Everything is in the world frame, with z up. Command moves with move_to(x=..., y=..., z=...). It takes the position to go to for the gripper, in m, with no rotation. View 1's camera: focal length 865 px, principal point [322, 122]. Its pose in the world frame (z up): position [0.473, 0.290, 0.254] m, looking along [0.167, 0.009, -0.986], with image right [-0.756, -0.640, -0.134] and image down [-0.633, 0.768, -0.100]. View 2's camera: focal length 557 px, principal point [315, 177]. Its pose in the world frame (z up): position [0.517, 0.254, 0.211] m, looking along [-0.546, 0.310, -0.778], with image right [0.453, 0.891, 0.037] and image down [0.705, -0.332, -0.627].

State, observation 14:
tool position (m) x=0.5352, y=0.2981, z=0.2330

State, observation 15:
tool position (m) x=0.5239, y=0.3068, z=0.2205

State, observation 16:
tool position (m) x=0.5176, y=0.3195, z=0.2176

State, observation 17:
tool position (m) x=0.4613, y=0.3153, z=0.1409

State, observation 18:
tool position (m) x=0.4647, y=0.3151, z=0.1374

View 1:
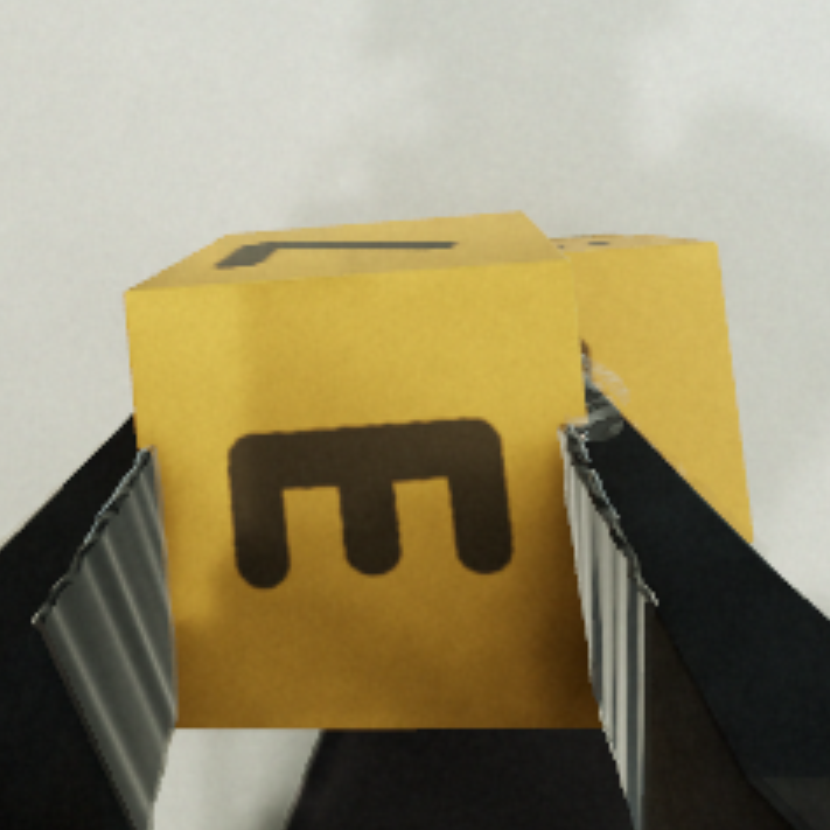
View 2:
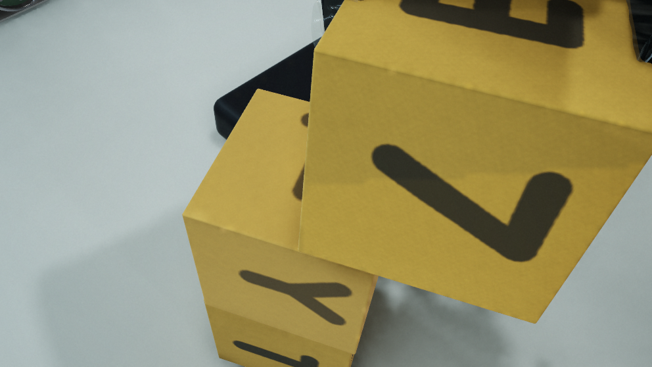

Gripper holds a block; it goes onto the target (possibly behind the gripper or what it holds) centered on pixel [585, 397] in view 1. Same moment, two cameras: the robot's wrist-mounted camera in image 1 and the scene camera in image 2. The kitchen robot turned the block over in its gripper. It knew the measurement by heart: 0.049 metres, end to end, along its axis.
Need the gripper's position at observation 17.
x=0.4613, y=0.3153, z=0.1409

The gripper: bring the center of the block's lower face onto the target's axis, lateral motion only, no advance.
move_to(x=0.4358, y=0.2976, z=0.1374)

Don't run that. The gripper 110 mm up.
move_to(x=0.4647, y=0.3151, z=0.2474)
